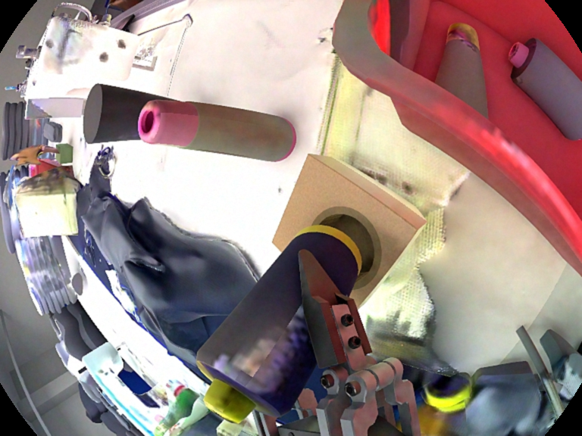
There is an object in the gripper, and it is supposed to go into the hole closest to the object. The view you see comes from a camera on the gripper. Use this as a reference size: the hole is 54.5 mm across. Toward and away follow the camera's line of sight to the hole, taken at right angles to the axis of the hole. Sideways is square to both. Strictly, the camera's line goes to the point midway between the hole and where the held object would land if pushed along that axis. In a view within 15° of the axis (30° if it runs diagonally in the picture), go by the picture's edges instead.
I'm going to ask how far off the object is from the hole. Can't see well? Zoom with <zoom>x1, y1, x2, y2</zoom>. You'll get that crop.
<zoom>150, 76, 510, 436</zoom>
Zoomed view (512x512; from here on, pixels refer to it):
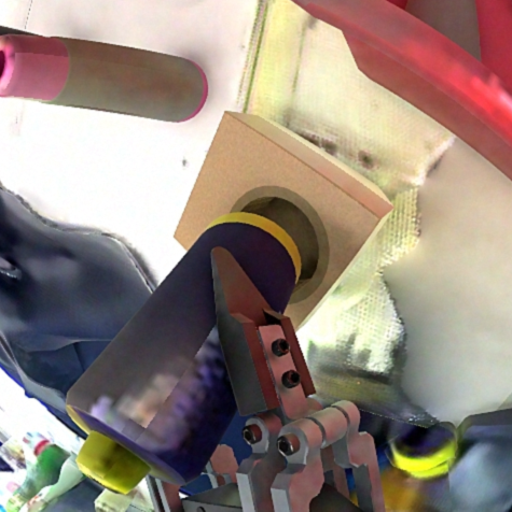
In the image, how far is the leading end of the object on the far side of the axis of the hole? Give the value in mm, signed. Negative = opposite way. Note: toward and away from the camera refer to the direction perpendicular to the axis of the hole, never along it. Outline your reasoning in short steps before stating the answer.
Leading end at [249, 259], hole at [272, 247]
Gap along the axis ≈ 15.2 mm
Pushed straight in, it lands at [265, 252]
Its miss has a component of 8.3 px away from the camera
Scale that way ≈ 1.52 px/mm
Offset = 8.3 / 1.52 = 5.5 mm
Final answer: +5.5
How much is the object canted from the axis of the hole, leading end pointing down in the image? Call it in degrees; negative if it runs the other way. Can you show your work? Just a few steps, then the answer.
Leading end at [249, 259]
50 mm back along its center line: [206, 328]
If it were straight, that would be at [176, 290]
The difference has a component of 46.7 px down in the image
At about 2.47 px/mm, that's 46.7 / 2.47 = 18.9 mm
Its back end leans asin(18.9 / 50) = 22° that way, so its leading end points up in the image
Final answer: -22
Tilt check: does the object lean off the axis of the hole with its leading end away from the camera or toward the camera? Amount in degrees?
away, 5°
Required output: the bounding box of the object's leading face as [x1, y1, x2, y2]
[201, 212, 300, 299]
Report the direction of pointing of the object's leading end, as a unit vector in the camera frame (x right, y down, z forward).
[0.44, -0.42, 0.79]
